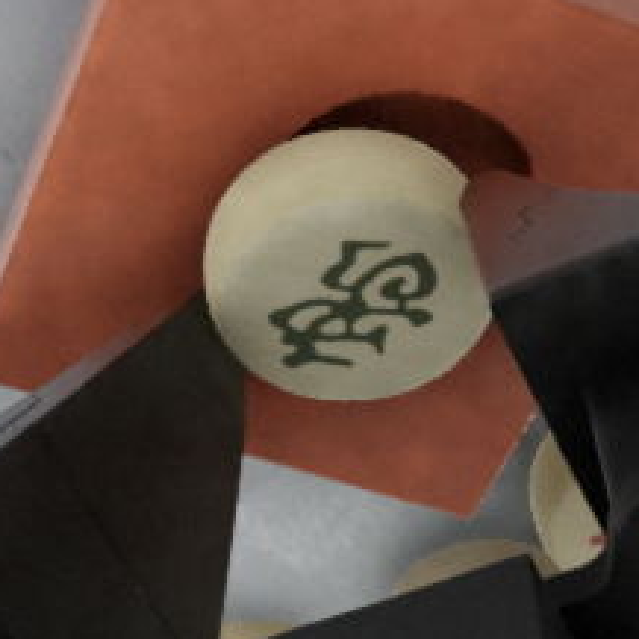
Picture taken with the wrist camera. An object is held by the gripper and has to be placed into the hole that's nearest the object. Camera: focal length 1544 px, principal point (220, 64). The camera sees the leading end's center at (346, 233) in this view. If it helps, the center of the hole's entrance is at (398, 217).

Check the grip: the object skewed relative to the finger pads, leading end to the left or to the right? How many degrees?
0°
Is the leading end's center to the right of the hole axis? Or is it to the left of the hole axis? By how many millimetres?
Left, 7 mm
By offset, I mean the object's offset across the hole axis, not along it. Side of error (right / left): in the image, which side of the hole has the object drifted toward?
Left
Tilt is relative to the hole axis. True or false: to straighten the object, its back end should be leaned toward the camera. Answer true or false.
true
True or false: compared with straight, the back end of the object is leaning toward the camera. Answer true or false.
false
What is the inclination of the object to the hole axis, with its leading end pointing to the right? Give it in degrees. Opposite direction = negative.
0
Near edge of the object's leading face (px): (328, 125)
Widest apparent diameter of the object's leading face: 273 px
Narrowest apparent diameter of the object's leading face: 207 px
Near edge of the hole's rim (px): (380, 93)
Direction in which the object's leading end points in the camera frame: [-0.02, -0.56, 0.83]
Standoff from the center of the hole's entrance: 2 mm
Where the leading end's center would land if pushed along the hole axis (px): (344, 224)
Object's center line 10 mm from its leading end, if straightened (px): (351, 279)
